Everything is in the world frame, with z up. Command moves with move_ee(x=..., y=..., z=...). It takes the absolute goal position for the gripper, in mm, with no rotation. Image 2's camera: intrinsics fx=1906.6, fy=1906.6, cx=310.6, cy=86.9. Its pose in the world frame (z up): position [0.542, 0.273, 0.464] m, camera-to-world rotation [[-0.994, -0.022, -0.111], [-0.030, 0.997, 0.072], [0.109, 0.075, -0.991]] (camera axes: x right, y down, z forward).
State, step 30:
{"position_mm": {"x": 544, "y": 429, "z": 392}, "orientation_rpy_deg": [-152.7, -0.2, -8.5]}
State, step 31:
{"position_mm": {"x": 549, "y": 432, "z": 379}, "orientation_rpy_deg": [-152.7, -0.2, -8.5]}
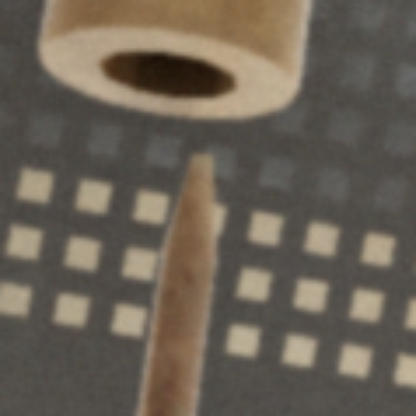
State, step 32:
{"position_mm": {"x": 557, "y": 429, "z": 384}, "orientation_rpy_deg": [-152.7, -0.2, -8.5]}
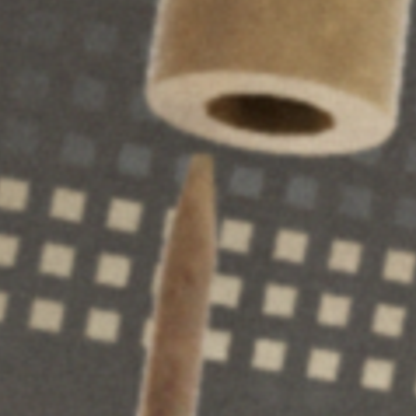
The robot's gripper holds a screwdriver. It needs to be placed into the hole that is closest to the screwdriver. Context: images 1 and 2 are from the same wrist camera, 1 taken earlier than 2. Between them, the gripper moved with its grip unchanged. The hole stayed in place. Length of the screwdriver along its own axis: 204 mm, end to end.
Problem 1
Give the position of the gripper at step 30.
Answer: {"x": 544, "y": 429, "z": 392}
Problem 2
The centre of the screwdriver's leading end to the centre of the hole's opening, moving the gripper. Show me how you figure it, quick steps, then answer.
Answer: Now at {"x": 557, "y": 429, "z": 384}
Move by {"x": -5, "y": -4, "z": 6}
x: 557 - 5 = 552
y: 429 - 4 = 425
z: 384 + 6 = 390
Answer: move_ee(x=552, y=425, z=390)
